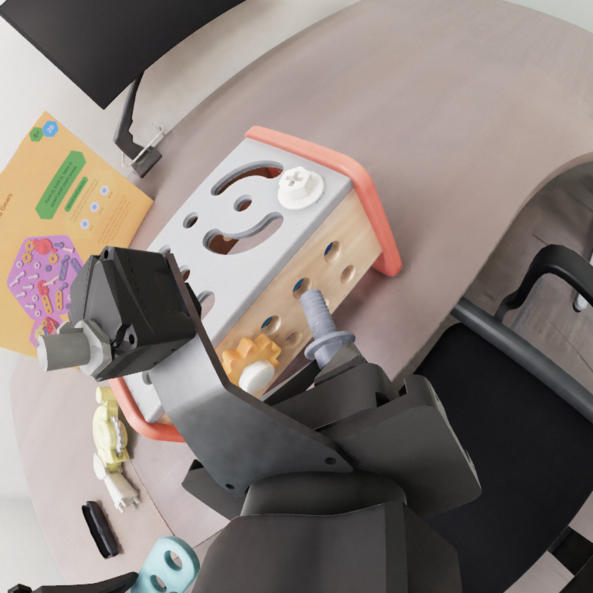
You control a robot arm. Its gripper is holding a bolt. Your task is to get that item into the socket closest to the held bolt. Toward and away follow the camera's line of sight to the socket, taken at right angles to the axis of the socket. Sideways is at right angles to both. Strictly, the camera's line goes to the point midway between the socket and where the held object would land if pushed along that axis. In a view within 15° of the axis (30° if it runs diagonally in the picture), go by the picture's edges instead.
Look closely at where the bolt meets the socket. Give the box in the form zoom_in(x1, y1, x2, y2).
zoom_in(260, 250, 380, 370)
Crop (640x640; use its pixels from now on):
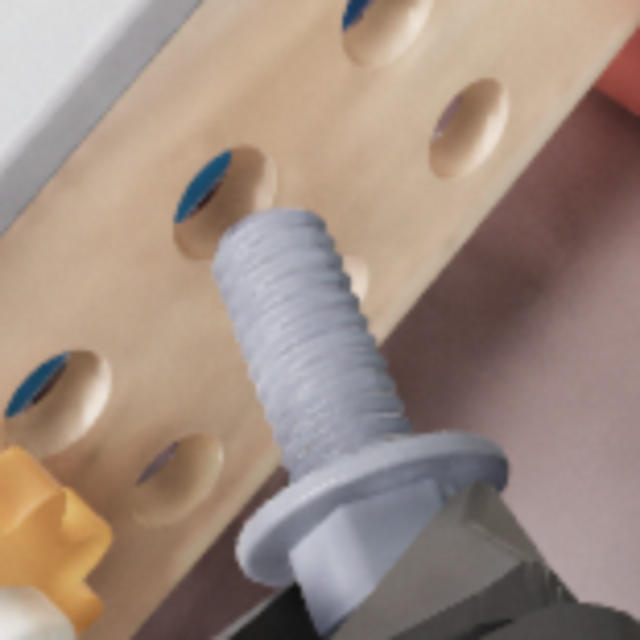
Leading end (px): (267, 235)
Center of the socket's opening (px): (225, 204)
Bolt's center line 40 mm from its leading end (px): (376, 512)
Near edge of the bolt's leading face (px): (239, 214)
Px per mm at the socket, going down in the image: 7.5
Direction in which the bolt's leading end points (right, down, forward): [-0.29, -0.80, 0.53]
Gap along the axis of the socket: 12 mm
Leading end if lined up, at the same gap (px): (281, 248)
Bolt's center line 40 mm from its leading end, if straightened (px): (493, 408)
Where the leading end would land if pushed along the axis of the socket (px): (210, 191)
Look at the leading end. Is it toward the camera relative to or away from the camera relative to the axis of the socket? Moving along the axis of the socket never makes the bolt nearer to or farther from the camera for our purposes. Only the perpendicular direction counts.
Toward
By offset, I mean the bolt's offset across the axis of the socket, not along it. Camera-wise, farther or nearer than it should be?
Nearer
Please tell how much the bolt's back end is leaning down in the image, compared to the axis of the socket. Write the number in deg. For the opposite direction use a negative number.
26.1
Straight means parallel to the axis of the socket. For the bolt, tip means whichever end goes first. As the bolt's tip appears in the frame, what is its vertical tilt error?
Tip tilted up
